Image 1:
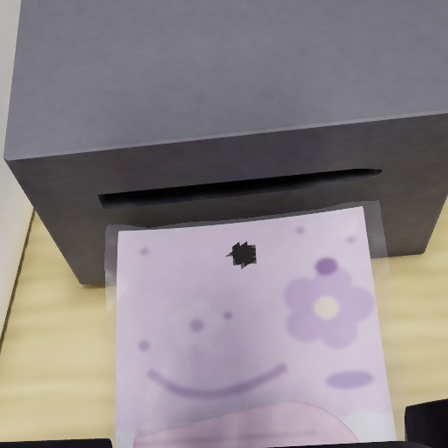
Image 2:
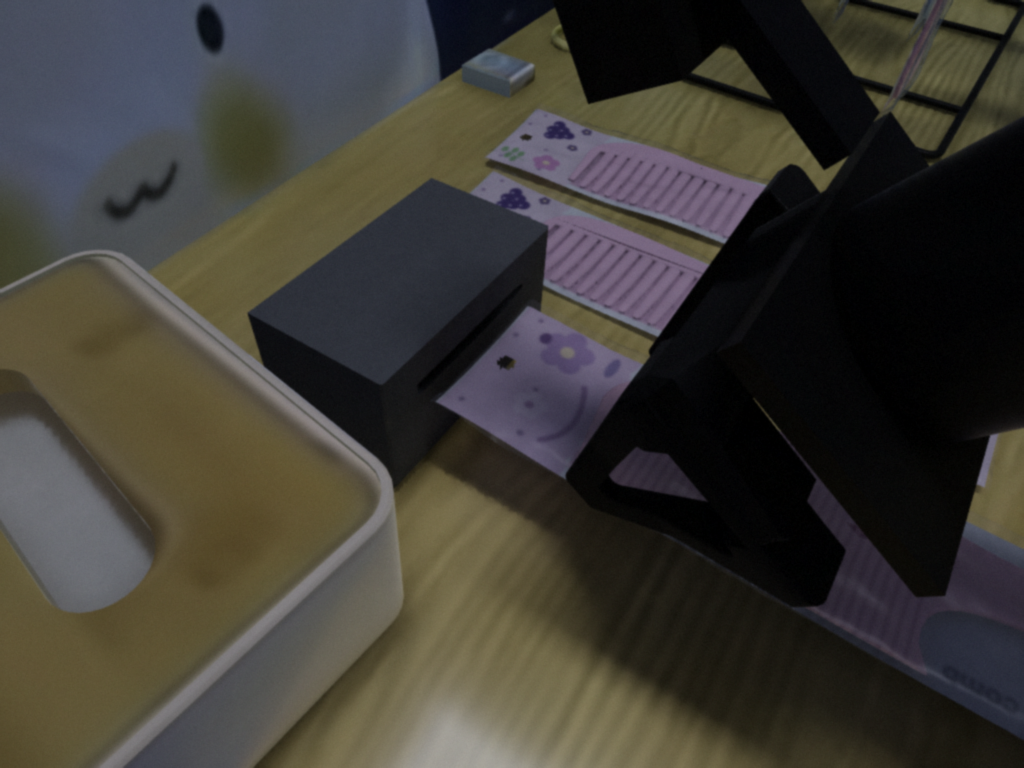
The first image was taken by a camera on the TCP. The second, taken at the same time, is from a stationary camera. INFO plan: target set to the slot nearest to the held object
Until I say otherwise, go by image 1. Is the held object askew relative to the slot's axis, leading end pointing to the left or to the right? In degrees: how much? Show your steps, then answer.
Leading end at [240, 214]
50 mm back along its center line: [257, 417]
If it were straight, that would be at [255, 415]
The difference has a component of 1.5 px to the right
At about 4.86 px/mm, that's 1.5 / 4.86 = 0.3 mm
Its tail end leans asin(0.3 / 50) = 0° that way
Answer: 0°
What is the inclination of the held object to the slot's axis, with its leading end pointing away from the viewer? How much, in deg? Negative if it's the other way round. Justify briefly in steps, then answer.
If it were straight, the held object would be seen about 54° from end-on
It's seen about 56° from end-on
Its tail end leans 56 - 54 = 2° away from the viewer, so its leading end points toward the viewer
Answer: -2
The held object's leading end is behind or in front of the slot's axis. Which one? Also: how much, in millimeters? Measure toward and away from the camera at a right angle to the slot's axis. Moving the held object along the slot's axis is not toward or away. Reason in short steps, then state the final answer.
Image 1: leading end at [240, 214], slot at [238, 188]
Image 2: leading end at [482, 348], slot at [473, 334]
Let g be the gap along the axis, d the offset away from image 1's camera, and s the offset to the right in image 1
s ≈ 0.1 mm
In image 1 it looks 5.9 mm out along the axis: 0.79 g + 0.61 d = 5.9
In image 2 it looks 3.0 mm across the axis (down is positive): 0.66 d - 0.75 s = 3.0
Solving: g = 3.9 mm, d = 4.7 mm
Answer: 4.7 mm behind
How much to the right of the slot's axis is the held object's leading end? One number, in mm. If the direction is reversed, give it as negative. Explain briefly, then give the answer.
Leading end at [240, 214], slot at [238, 188]
Gap along the axis ≈ 3.7 mm
Pushed straight in, it lands at [239, 201]
Its miss has a component of 0.6 px to the right
Scale that way ≈ 4.24 px/mm
Offset = 0.6 / 4.24 = 0.1 mm
Answer: 0.1
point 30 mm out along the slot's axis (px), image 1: [246, 302]
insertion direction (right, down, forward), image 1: [-0.04, -0.92, 0.39]
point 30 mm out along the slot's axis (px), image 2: [545, 369]
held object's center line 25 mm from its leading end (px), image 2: [541, 378]
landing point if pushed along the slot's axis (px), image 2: [474, 344]
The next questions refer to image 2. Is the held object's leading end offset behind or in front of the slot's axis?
behind
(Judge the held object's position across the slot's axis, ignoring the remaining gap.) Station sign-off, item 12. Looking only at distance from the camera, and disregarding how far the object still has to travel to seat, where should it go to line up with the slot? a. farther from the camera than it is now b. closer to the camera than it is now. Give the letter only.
b
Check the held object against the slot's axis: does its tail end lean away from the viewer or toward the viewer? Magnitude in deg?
1° away
